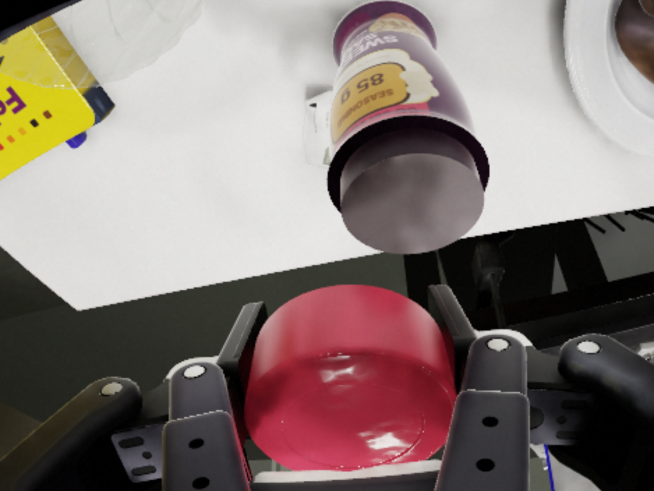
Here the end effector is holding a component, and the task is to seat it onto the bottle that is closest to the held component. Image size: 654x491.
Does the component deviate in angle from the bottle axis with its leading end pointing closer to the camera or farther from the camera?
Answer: farther
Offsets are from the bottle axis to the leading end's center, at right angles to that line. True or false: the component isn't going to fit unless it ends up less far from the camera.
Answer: True
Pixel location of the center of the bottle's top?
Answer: [413, 209]
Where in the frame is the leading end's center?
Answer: [350, 362]
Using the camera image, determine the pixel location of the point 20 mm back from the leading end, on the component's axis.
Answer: [351, 422]
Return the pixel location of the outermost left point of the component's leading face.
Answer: [257, 369]
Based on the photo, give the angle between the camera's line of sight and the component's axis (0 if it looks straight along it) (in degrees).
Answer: 44°
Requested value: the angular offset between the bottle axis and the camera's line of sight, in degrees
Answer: 47°
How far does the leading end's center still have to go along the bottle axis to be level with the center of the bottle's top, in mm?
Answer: 41 mm
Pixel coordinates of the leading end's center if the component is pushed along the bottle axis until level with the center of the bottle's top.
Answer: [347, 240]
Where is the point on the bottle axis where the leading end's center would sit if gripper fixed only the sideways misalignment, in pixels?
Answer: [431, 336]
